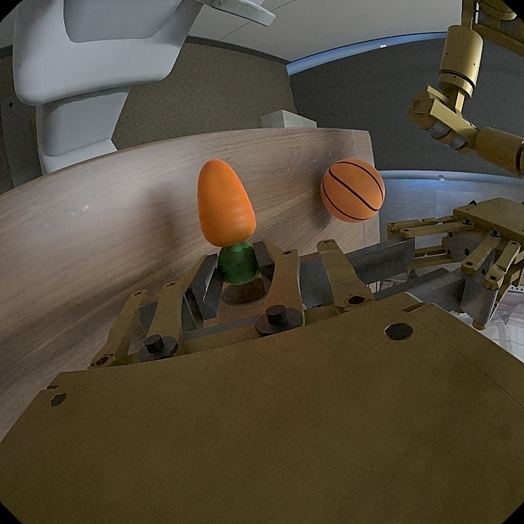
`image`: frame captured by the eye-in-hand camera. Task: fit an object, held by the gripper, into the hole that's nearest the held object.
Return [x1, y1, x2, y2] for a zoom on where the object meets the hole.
[110, 110, 360, 360]
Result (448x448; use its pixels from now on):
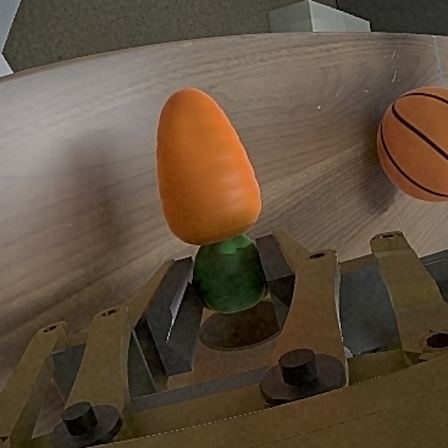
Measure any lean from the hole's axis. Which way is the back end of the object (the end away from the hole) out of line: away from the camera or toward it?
Away from the camera
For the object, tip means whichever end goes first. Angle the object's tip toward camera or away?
away
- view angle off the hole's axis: 61 deg
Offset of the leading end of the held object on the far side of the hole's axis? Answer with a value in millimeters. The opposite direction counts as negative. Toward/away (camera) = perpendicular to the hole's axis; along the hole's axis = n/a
-7.4
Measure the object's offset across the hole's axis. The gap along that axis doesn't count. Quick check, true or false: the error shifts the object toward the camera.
True
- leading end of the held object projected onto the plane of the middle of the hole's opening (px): [246, 330]
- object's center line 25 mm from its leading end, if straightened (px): [225, 255]
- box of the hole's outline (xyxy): [203, 300, 287, 347]
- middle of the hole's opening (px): [245, 322]
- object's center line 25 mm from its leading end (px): [224, 251]
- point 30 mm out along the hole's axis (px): [228, 262]
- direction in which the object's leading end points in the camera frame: [0.24, 0.95, 0.18]
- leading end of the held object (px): [240, 308]
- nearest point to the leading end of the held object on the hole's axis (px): [239, 301]
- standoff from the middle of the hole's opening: 11.1 mm
